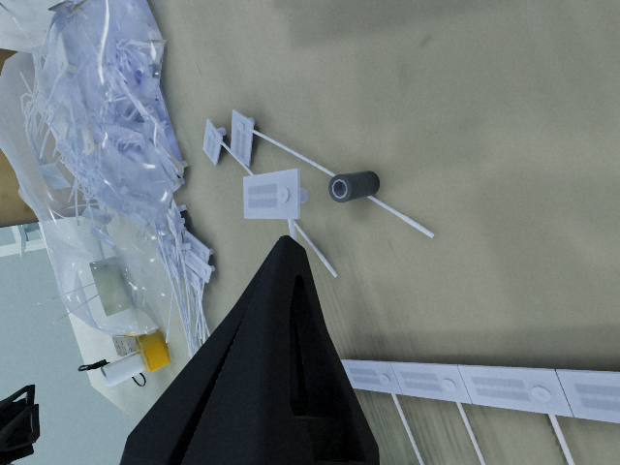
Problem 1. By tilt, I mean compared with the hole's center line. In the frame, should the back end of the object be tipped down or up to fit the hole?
down
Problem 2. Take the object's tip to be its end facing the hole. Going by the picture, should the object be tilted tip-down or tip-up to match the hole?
tip-up
